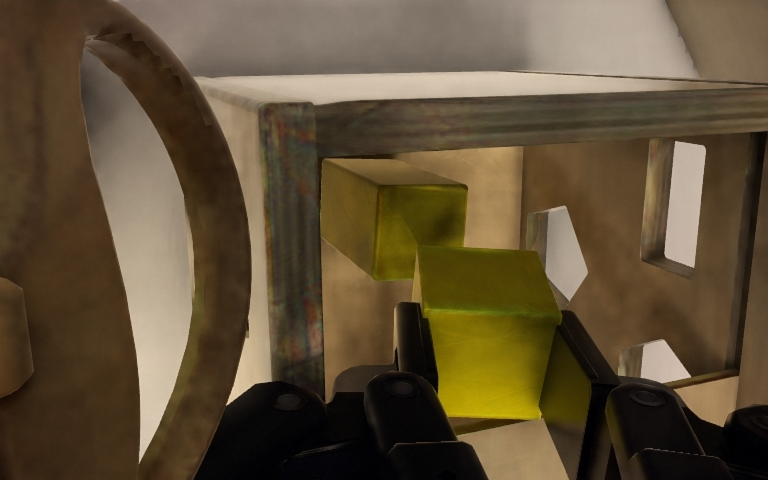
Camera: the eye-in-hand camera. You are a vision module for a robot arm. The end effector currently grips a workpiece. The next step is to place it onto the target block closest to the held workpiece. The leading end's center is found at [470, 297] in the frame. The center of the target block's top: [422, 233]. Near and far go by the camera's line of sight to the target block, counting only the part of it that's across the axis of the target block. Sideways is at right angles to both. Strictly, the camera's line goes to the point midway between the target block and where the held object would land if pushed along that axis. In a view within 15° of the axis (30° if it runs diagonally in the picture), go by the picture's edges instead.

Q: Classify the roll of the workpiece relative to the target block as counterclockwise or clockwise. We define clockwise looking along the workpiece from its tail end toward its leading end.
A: counterclockwise

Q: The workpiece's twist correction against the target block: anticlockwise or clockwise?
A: The twist correction is clockwise.

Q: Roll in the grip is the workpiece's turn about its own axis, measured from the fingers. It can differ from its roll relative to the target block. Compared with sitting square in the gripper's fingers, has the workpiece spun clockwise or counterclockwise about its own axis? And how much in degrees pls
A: counterclockwise, 1 degree

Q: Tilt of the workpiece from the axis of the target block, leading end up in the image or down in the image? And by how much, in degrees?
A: up, 23 degrees

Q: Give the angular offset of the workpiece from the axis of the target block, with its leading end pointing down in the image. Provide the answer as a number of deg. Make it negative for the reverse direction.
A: -23

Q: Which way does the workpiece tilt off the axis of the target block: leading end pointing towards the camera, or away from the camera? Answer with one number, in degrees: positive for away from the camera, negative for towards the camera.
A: 9

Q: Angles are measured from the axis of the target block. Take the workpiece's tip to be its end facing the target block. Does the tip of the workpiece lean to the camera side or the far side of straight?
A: It leans to the far side, by 9°.

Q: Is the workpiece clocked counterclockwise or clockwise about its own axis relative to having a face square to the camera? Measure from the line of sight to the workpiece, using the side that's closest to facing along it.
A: clockwise
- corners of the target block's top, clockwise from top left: [379, 185], [470, 184], [462, 277], [373, 282]
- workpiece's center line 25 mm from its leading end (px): [483, 359]
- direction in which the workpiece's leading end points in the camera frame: [-0.01, -0.48, 0.88]

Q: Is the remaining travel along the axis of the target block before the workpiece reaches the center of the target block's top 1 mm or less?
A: no
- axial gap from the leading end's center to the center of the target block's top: 39.4 mm
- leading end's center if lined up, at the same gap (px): [486, 268]
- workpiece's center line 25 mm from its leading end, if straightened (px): [522, 331]
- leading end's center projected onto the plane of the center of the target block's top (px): [409, 257]
